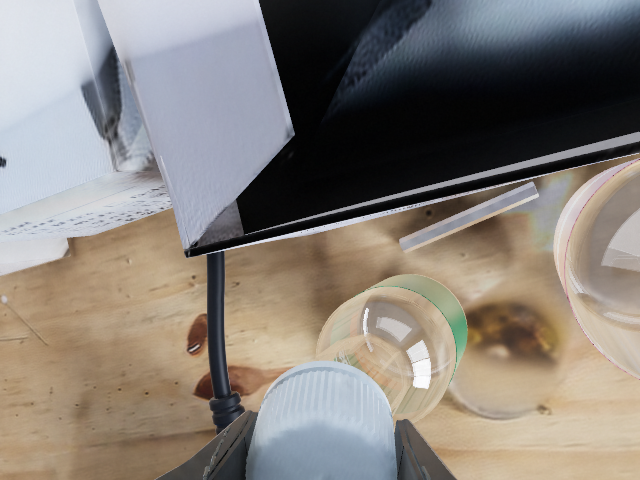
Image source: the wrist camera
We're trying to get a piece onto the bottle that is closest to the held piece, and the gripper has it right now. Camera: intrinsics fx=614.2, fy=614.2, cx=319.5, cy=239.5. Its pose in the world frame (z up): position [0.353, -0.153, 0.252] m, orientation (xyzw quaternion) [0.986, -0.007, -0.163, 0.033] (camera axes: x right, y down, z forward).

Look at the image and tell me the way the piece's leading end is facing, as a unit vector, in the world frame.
[-0.26, 0.20, -0.95]

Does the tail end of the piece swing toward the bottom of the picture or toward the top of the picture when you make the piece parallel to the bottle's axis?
Up

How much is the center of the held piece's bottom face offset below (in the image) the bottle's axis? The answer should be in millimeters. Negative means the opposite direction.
+0.4

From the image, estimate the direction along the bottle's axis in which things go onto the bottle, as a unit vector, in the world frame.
[0.00, 0.00, -1.00]

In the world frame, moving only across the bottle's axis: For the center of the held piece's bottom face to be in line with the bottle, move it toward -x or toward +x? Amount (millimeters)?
+x, 0.1 mm
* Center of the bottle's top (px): (345, 398)
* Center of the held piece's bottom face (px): (325, 421)
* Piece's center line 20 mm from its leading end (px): (320, 473)
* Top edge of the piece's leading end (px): (324, 360)
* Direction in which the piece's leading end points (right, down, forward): [0.06, -0.26, 0.96]
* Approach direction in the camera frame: [0.32, -0.07, 0.94]
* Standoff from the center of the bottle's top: 16.6 mm
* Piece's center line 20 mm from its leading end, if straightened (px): (295, 454)
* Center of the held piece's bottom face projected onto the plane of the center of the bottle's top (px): (345, 399)
